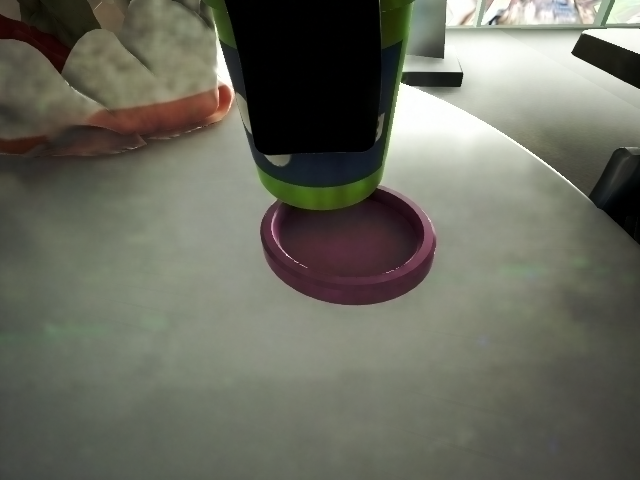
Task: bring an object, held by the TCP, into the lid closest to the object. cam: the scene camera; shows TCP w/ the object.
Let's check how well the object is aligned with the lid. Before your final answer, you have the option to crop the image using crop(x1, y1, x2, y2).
crop(130, 70, 430, 370)
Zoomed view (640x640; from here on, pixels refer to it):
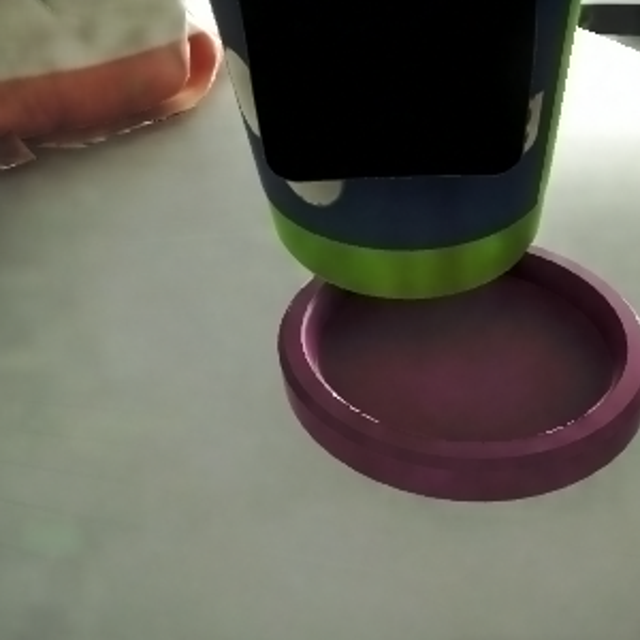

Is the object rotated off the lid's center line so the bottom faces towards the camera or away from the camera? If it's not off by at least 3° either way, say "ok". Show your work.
Bottom at (405, 214)
10 mm back along its center line: (403, 147)
If it were straight, that would be at (404, 143)
The difference has a component of 3.3 px towards the camera
At about 3.17 px/mm, that's 3.3 / 3.17 = 1.0 mm
Its back end leans asin(1.0 / 10) = 6° that way, so its bottom points away from the camera
Answer: away

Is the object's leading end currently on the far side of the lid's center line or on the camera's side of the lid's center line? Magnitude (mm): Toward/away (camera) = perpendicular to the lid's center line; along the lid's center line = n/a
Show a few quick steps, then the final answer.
Bottom at (405, 214), lid at (462, 324)
Gap along the axis ≈ 9.6 mm
Pushed straight in, it lands at (406, 273)
Its miss has a component of 50.0 px away from the camera
Scale that way ≈ 4.06 px/mm
Offset = 50.0 / 4.06 = 12.3 mm
Answer: 12.3 mm to the far side

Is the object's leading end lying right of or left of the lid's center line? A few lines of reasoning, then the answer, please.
Bottom at (405, 214), lid at (462, 324)
Gap along the axis ≈ 9.6 mm
Pushed straight in, it lands at (406, 273)
Its miss has a component of 55.7 px left
Scale that way ≈ 7.26 px/mm
Offset = 55.7 / 7.26 = 7.7 mm
Answer: left

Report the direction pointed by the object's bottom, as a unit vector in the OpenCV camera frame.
[0.03, 0.71, 0.70]

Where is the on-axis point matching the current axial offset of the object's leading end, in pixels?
(464, 261)
